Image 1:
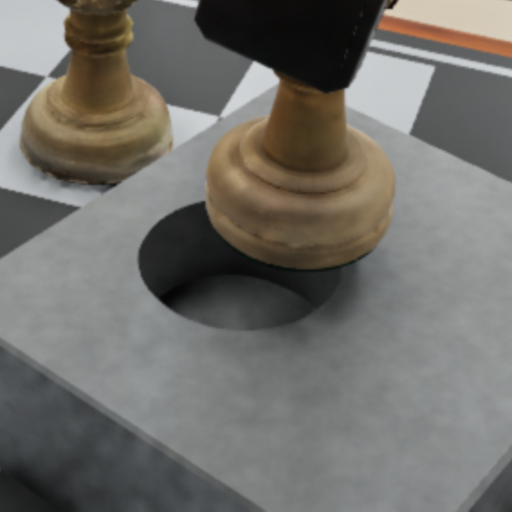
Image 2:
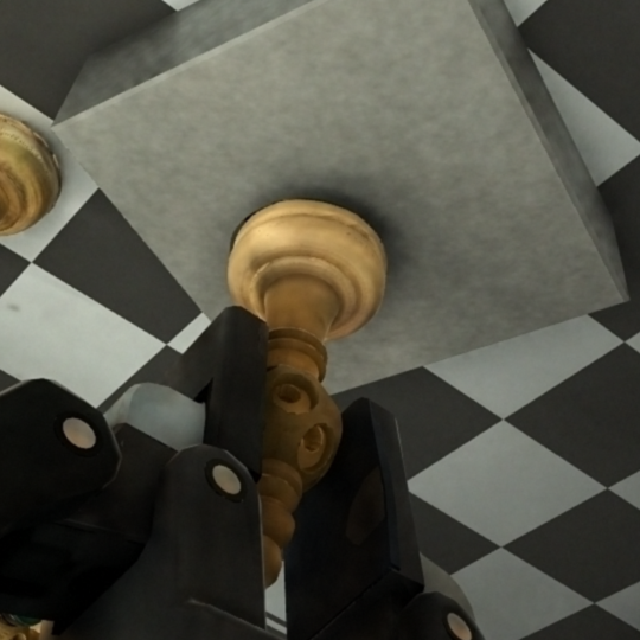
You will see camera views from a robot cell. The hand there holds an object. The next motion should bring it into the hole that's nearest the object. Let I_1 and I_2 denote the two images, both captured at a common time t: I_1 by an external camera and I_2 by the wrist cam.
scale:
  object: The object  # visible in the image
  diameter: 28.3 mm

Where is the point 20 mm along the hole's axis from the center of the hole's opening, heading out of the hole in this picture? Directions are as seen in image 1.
[247, 154]

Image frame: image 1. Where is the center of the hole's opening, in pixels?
[239, 260]

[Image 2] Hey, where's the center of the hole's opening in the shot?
[307, 261]

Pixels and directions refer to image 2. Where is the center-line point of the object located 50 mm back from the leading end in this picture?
[275, 477]

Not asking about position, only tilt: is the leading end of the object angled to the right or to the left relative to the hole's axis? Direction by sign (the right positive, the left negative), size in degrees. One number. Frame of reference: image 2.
0

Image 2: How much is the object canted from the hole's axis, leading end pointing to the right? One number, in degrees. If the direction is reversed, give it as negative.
0

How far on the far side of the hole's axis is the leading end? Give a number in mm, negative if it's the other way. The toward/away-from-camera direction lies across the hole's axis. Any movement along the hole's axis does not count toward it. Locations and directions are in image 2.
-8.4

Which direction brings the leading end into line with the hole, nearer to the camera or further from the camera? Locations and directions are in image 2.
Further

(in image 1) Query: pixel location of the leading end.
[297, 213]

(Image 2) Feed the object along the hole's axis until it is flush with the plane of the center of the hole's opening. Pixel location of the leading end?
[314, 229]

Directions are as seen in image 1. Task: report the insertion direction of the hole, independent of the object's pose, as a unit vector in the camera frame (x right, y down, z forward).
[-0.10, 0.81, 0.57]

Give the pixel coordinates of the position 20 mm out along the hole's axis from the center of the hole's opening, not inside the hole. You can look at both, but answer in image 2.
[297, 334]

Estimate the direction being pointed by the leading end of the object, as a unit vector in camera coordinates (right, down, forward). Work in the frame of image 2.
[0.10, -0.59, 0.80]

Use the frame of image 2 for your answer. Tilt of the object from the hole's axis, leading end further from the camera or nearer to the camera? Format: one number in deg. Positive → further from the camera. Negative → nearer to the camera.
1

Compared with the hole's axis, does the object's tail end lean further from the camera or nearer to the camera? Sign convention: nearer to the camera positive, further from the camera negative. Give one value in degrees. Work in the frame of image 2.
1

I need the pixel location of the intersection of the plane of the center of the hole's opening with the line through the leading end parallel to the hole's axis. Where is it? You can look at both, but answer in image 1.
[292, 254]

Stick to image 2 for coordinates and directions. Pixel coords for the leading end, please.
[310, 256]

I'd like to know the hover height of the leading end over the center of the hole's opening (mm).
8.1 mm

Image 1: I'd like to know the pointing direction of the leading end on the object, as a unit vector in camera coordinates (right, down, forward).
[-0.11, 0.82, 0.56]

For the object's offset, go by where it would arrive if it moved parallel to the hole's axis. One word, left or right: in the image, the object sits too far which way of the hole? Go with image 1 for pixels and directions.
right
